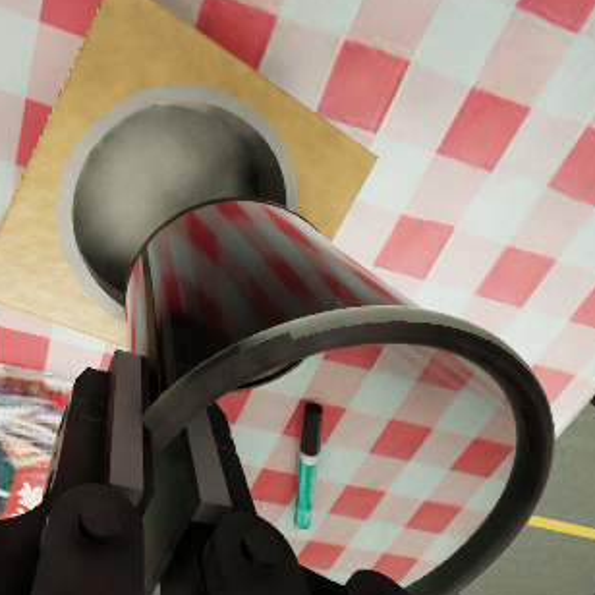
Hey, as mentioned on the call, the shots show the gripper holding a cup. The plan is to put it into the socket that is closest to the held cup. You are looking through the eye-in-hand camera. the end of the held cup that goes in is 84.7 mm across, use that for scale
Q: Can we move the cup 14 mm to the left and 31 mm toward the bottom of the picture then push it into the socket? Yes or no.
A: No. That move goes the wrong way. Tilt the cup's tail end 10.5° to the right and 6.5° toward the top of the picture, pivoting on its leading end. Shift the cup 14 mm to the left and 31 mm toward the top of the picture. Then push it straight in.
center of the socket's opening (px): (186, 217)
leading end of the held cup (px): (231, 299)
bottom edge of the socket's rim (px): (185, 321)
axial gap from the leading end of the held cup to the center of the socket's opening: 15 mm
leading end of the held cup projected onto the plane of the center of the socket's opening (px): (217, 287)
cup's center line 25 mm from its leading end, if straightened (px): (260, 324)
